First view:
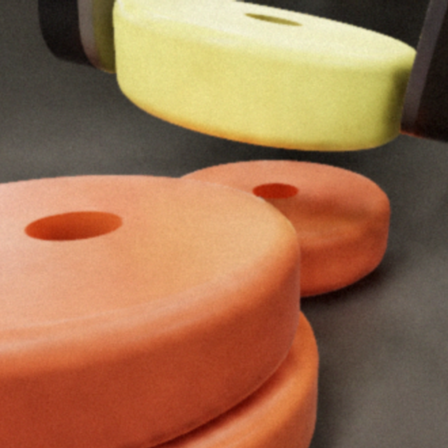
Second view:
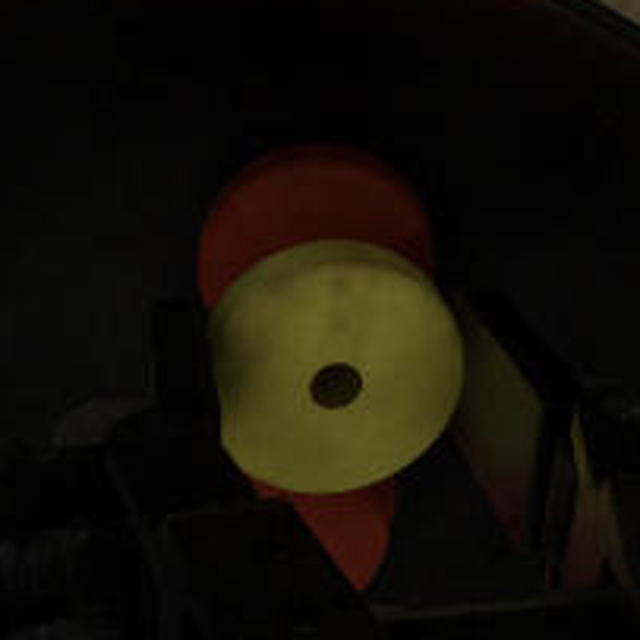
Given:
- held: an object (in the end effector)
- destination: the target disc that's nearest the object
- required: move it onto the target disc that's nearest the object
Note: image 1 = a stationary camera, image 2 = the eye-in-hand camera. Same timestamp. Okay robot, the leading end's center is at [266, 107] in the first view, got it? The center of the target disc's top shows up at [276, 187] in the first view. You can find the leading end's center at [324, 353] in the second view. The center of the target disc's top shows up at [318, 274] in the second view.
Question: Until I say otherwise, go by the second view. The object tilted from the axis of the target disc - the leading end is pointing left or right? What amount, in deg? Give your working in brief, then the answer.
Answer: Leading end at [324, 353]
10 mm back along its center line: [337, 387]
If it were straight, that would be at [327, 386]
The difference has a component of 9.8 px right
At about 7.22 px/mm, that's 9.8 / 7.22 = 1.4 mm
Its tail end leans asin(1.4 / 10) = 8° that way, so its leading end points left
Final answer: 8° left
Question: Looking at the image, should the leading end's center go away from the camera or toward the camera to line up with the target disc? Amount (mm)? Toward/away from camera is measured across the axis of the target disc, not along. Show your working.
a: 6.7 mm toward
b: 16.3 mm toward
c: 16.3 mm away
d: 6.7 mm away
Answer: The second view: leading end at [324, 353], target disc at [318, 274]
The first view: leading end at [266, 107], target disc at [276, 187]
Let g be the gap along the axis, d the offset away from the second view's camera, and s the offset to the right in the second view
s ≈ -0.3 mm
In the second view it looks 11.5 mm out along the axis: 0.41 g + 0.91 d = 11.5
In the first view it looks 10.5 mm out along the axis: 0.95 g - 0.3 d - 0.04 s = 10.5
Solving: g = 13.2 mm, d = 6.7 mm
Final answer: a
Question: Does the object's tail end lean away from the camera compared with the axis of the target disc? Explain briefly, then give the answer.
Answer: If it were straight, the object would be seen about 28° from end-on
It's seen about 31° from end-on
Its tail end leans 31 - 28 = 3° away from the camera, so its leading end points toward the camera
Final answer: yes
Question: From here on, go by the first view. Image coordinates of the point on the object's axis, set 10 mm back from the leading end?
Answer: [274, 22]
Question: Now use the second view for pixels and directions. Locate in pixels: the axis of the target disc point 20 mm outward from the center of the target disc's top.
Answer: [324, 333]
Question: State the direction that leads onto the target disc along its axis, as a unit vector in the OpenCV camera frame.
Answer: [0.10, -0.34, 0.94]
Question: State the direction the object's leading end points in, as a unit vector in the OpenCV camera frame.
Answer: [-0.04, -0.35, 0.93]
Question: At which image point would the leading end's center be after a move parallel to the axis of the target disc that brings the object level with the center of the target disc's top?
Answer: [320, 313]
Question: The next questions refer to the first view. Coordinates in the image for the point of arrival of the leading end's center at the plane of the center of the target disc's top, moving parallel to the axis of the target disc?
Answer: [268, 201]
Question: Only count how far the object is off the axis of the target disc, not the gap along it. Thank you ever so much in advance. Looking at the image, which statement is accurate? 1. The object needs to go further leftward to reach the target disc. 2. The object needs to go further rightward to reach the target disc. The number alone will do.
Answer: 2
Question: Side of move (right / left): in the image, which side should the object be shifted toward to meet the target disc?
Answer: Right
